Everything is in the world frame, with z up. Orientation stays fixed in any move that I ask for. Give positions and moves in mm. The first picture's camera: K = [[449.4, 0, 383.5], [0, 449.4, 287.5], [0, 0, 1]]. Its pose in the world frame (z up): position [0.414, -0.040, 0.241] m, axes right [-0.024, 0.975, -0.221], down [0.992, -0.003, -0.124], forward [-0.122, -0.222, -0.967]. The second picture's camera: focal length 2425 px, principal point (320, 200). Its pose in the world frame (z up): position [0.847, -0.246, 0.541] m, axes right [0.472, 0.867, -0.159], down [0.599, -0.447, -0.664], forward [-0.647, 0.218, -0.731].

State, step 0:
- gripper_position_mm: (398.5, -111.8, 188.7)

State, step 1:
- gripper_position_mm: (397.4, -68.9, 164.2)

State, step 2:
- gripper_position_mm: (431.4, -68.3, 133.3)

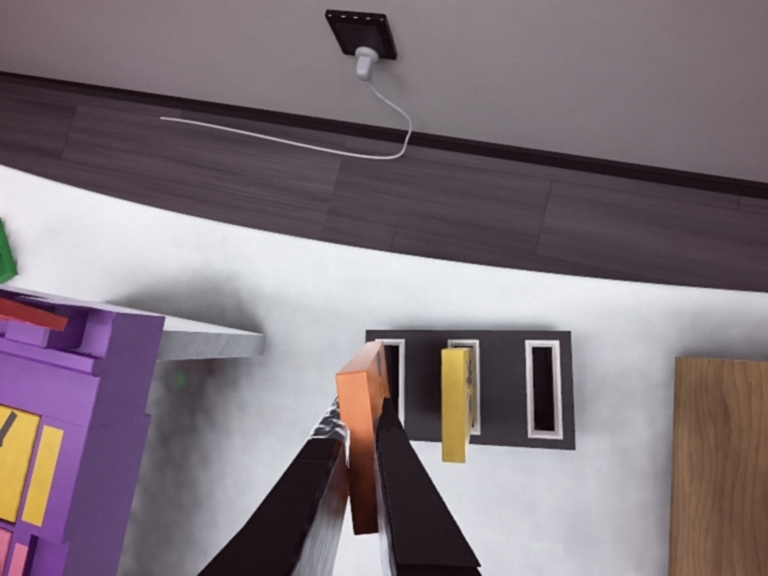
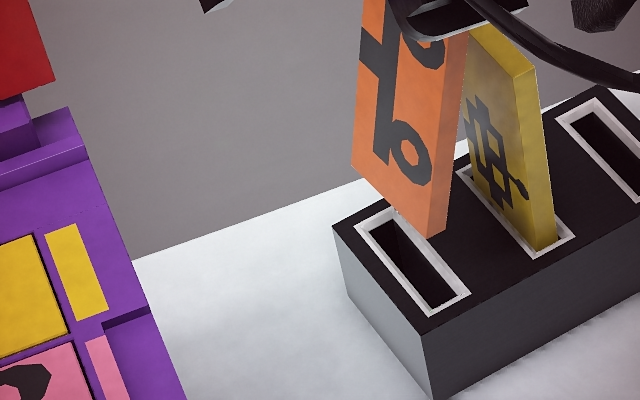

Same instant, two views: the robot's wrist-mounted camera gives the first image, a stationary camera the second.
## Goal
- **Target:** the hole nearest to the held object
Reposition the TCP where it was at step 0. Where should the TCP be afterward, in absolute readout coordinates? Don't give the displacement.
(398.5, -111.8, 188.7)
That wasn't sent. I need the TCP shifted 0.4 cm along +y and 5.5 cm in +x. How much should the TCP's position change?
(55.0, 4.0, 0.0)
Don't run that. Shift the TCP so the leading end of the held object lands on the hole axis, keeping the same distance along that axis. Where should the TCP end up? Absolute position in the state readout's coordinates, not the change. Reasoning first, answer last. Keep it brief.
Now at (431.4, -68.3, 133.3)
Move by (2.6, -0.7, 0.0)
x: 431.4 + 2.6 = 434.0
y: -68.3 - 0.7 = -69.0
z: 133.3 + 0.0 = 133.3
=> (434.0, -69.0, 133.3)
